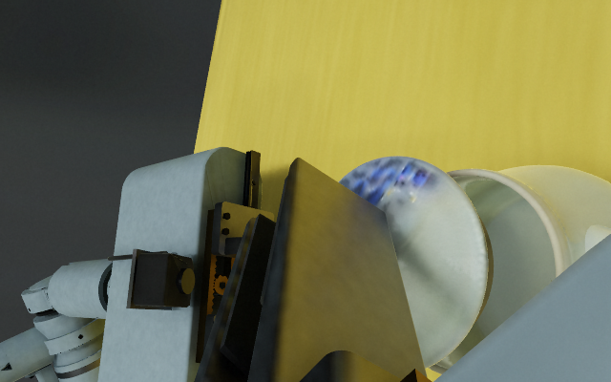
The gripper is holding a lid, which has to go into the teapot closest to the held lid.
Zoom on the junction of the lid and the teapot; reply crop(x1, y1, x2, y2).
crop(250, 22, 610, 382)
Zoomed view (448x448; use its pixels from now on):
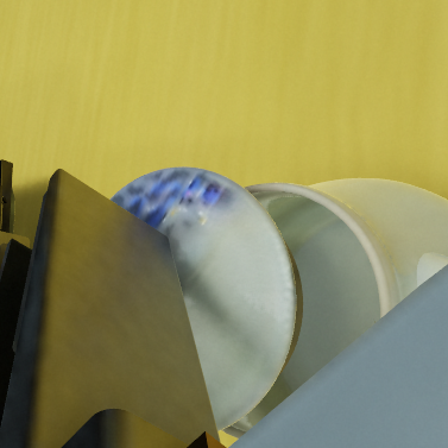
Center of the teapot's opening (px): (255, 308)
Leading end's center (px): (203, 300)
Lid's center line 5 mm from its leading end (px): (192, 299)
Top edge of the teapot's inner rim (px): (269, 189)
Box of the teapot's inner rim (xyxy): [163, 190, 379, 435]
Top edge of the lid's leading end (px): (214, 198)
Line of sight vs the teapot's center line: 33°
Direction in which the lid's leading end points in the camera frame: [0.70, 0.15, 0.70]
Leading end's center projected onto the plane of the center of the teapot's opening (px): (210, 301)
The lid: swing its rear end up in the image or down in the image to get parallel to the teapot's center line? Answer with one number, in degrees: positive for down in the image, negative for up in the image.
-2
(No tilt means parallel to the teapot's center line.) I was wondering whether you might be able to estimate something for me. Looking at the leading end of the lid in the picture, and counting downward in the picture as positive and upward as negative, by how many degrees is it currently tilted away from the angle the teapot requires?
-2°
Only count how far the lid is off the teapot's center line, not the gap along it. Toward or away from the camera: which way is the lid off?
Away from the camera
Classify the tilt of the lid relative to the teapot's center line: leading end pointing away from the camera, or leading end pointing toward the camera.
Away
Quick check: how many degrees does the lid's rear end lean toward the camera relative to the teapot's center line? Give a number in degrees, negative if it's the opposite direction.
+5
